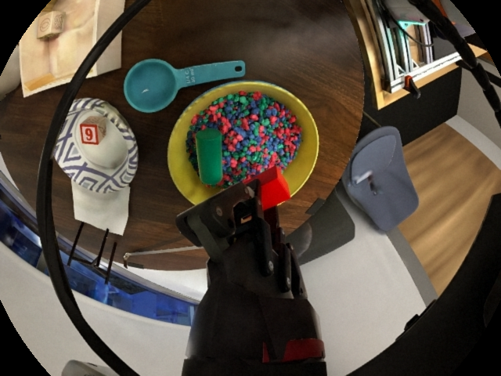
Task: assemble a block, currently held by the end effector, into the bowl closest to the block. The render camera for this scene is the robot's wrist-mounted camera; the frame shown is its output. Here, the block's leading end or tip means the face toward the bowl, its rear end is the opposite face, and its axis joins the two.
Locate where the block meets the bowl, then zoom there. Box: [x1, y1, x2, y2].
[100, 20, 360, 280]
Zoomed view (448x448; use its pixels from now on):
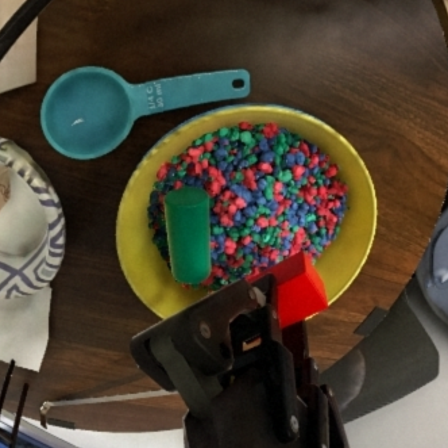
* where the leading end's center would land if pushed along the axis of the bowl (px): (270, 273)
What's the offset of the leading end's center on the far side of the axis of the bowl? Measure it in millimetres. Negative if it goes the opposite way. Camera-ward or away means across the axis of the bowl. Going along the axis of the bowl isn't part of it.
28.6
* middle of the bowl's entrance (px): (254, 243)
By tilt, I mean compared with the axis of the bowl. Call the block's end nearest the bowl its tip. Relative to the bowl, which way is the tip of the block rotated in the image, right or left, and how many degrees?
Right, 11 degrees
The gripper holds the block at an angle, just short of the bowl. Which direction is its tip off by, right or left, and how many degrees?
Right, 11 degrees
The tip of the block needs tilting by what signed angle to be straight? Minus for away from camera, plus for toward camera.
+11°
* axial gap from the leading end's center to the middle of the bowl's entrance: 13.6 mm
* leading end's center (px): (274, 286)
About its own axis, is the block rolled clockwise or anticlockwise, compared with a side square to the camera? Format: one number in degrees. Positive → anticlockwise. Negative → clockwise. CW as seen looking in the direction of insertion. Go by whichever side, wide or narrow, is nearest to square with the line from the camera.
33
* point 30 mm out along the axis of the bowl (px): (263, 272)
